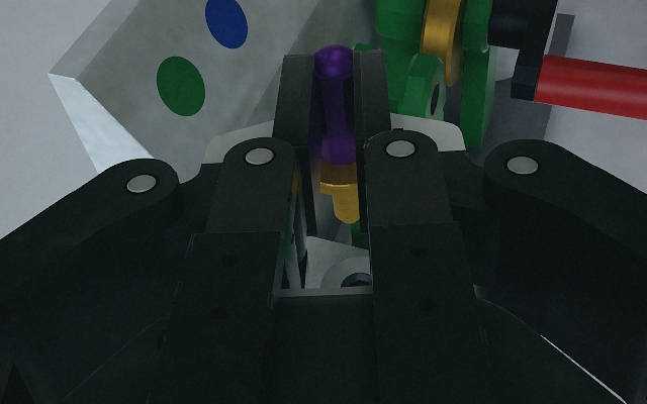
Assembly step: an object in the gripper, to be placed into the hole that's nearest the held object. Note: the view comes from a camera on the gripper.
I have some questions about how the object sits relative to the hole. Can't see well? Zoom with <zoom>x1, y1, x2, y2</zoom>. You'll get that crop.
<zoom>230, 110, 480, 360</zoom>
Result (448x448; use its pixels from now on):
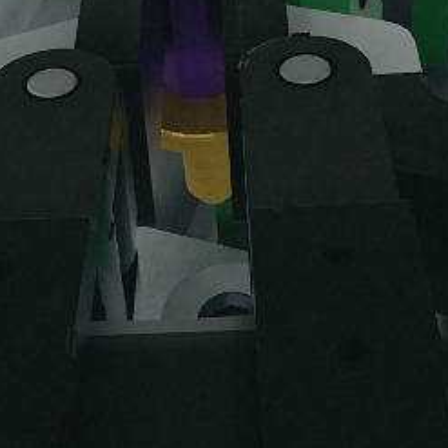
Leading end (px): [214, 191]
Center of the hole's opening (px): [231, 321]
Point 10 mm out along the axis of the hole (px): [228, 290]
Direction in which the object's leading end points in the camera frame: [0.09, 0.61, 0.78]
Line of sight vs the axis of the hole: 32°
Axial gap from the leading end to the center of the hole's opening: 43.1 mm
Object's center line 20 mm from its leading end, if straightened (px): [203, 104]
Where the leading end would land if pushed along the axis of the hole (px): [231, 340]
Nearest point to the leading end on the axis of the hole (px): [214, 170]
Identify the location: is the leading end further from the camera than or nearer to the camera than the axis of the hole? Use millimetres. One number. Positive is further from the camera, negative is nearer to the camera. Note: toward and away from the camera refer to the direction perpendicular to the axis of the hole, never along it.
-4.1
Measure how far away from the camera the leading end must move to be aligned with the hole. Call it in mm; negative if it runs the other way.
4.1
